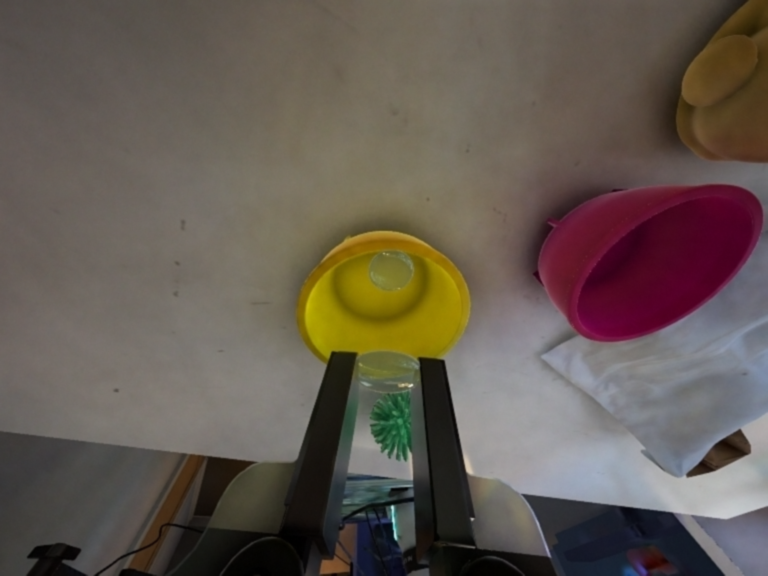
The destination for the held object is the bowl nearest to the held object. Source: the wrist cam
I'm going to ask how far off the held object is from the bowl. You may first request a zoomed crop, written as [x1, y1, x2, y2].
[200, 100, 520, 420]
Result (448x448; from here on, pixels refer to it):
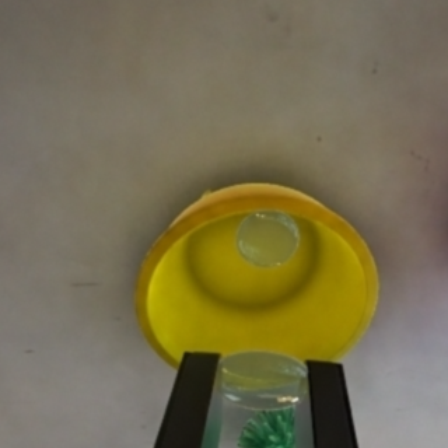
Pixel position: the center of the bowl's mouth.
(259, 312)
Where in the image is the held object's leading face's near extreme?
(256, 345)
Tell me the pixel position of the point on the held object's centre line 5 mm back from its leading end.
(261, 390)
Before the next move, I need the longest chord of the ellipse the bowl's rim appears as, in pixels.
220 px
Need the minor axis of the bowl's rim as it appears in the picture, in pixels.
172 px
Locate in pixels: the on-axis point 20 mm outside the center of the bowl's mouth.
(267, 378)
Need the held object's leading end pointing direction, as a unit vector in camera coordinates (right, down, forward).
[0.07, -0.77, 0.63]
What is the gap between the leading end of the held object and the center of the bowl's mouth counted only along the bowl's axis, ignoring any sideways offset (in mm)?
15 mm
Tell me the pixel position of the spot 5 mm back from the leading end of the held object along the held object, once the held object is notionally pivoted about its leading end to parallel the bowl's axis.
(265, 386)
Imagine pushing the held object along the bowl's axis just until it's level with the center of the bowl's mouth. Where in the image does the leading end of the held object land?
(257, 319)
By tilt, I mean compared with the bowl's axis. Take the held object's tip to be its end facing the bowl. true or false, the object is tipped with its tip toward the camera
true
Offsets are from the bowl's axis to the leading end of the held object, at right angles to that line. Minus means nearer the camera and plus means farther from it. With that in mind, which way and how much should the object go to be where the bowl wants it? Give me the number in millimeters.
-2 mm
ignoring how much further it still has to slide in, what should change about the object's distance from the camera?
make it closer
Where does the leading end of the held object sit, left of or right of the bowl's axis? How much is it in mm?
Left, 1 mm
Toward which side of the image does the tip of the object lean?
Right
